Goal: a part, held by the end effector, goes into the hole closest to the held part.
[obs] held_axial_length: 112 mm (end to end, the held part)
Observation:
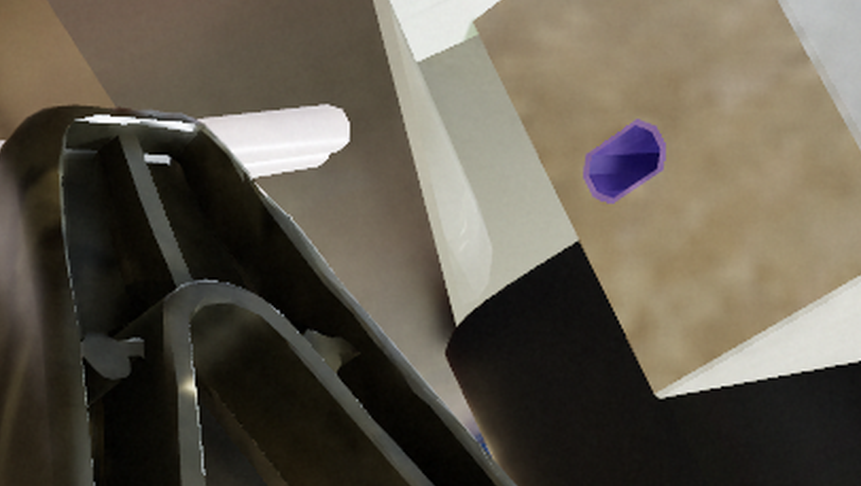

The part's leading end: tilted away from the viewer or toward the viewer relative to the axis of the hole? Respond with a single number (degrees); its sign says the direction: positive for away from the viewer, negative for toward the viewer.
+2

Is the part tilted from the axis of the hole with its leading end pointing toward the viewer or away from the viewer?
Away

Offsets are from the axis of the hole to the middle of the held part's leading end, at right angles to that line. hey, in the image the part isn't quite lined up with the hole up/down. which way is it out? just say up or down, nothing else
up

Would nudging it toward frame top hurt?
Yes

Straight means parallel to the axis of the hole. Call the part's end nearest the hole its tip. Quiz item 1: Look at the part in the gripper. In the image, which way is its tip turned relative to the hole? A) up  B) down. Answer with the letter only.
A

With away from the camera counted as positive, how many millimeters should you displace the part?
2 mm
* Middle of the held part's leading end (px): x=323, y=135
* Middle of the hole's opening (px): x=624, y=161
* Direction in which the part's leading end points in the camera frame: [0.70, -0.09, 0.71]
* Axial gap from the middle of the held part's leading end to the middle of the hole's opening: 37 mm
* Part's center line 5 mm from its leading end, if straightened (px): x=272, y=137
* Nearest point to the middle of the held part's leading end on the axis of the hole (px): x=307, y=177
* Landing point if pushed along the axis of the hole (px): x=639, y=126
